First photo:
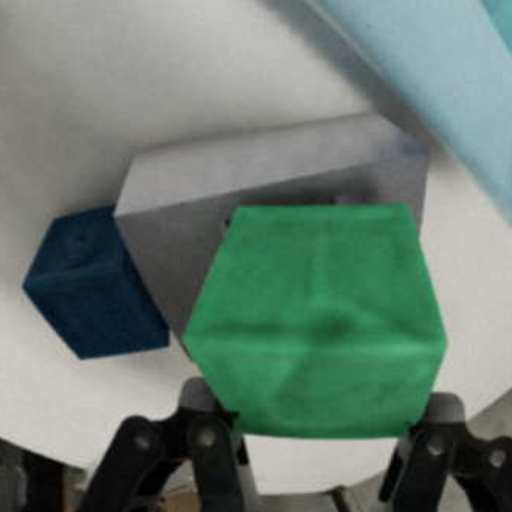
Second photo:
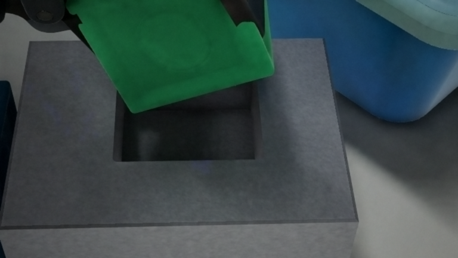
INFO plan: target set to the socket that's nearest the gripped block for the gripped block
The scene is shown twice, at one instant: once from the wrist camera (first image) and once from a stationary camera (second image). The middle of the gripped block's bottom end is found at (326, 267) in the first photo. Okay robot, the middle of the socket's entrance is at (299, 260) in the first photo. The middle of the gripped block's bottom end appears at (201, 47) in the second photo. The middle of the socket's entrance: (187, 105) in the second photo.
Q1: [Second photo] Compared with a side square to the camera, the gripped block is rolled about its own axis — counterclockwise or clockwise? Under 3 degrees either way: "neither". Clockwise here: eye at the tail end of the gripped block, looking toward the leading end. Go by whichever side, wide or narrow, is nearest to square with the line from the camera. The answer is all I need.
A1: clockwise
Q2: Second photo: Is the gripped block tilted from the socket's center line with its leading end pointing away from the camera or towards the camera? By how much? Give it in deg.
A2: 2 degrees towards
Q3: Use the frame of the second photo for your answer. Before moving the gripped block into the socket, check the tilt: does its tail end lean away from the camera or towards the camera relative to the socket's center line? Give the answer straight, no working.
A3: away
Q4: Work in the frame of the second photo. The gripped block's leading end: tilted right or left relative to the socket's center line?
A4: right
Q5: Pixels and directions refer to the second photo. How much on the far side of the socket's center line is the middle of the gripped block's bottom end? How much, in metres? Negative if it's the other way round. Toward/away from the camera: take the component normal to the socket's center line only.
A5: +0.0119
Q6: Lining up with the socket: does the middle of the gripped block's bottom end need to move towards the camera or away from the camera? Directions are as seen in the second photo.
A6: towards
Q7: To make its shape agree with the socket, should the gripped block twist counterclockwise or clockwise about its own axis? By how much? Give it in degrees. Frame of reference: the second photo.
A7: 0 degrees
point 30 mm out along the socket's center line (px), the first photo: (323, 314)
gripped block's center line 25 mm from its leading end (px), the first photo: (323, 323)
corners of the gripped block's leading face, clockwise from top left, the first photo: (236, 204), (409, 200), (397, 313), (263, 314)
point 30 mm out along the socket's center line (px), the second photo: (187, 47)
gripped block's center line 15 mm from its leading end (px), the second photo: (187, 17)
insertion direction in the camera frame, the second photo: [-0.03, 0.66, 0.75]
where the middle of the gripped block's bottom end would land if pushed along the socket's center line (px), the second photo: (201, 83)
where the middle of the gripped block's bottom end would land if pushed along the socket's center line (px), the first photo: (310, 235)
